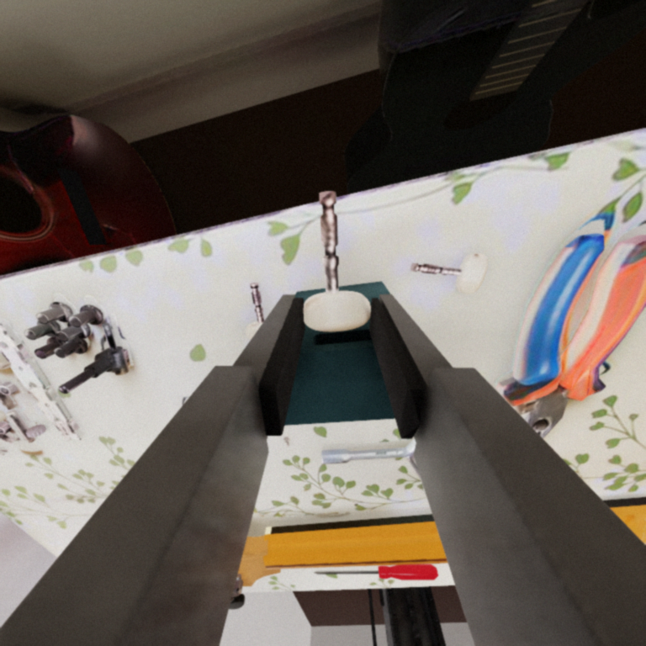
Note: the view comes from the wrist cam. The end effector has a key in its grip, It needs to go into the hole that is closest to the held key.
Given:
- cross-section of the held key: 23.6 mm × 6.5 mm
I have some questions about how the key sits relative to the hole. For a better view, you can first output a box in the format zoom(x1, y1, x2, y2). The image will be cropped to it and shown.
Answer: zoom(250, 160, 470, 380)
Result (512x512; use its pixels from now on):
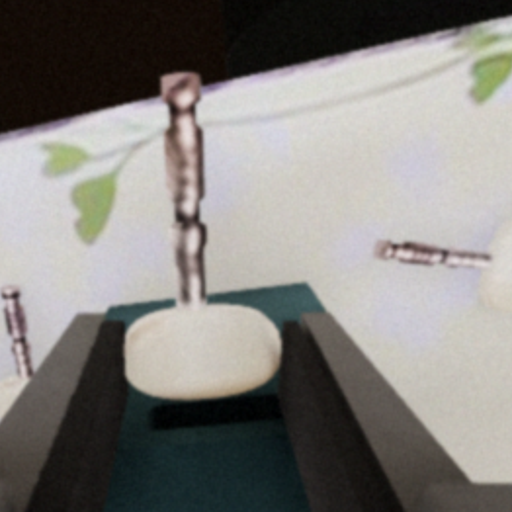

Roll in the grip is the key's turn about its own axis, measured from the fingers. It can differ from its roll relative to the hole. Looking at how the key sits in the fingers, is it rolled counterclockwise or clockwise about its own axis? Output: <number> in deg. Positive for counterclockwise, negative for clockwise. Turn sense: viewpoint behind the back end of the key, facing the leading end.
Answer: 6

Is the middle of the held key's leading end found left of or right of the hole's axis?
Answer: Left

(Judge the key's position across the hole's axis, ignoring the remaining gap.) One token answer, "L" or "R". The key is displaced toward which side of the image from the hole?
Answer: L

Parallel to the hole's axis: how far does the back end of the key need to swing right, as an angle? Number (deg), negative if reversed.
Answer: -4

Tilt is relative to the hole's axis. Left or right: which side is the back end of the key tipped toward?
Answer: Right

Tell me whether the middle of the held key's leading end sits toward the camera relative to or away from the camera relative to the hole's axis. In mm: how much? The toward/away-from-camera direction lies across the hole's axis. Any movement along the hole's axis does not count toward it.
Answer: Away, 0.7 mm

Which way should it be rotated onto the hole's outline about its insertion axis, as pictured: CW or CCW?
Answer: CW

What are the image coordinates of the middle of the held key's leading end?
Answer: (204, 394)

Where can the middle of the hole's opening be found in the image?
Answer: (229, 410)

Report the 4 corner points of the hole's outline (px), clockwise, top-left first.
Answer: (150, 406), (309, 390), (319, 414), (144, 432)

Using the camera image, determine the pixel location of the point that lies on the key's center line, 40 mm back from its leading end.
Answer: (189, 109)

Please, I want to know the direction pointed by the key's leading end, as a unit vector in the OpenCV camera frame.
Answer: [0.07, 0.95, 0.31]

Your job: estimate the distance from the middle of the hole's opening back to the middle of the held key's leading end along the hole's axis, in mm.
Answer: 2.9 mm

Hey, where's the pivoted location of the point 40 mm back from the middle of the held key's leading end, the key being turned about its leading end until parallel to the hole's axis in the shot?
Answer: (166, 109)

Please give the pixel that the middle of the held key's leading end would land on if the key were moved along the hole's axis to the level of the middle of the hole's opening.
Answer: (206, 411)

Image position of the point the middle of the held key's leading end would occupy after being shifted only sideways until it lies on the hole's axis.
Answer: (227, 393)
